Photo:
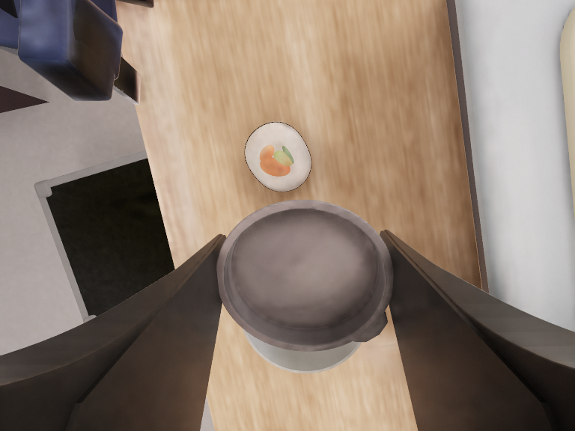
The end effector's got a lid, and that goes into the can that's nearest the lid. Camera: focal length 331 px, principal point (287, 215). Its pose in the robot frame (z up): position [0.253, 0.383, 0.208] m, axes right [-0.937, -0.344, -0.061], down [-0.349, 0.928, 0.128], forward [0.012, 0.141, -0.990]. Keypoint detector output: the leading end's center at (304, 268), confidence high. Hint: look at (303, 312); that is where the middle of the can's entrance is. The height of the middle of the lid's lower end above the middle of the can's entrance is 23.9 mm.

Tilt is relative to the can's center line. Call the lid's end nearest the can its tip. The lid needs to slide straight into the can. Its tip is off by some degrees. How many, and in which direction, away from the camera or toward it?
15 degrees, toward the camera.
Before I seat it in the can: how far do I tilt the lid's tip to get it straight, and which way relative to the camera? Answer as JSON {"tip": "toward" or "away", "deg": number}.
{"tip": "away", "deg": 15}
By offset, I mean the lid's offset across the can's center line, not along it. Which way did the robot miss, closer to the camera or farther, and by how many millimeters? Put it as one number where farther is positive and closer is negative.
-28.9 mm
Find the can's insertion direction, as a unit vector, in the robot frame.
[0.00, 0.00, -1.00]
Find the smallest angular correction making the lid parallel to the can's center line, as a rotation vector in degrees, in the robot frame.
[15, 5, 0]
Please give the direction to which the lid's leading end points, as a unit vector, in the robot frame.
[0.08, -0.25, -0.96]
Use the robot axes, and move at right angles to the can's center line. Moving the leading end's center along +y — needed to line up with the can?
yes
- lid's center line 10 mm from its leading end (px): (303, 283)
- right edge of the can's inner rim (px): (367, 315)
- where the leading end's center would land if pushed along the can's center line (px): (304, 254)
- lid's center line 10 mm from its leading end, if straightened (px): (303, 276)
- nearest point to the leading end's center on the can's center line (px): (303, 336)
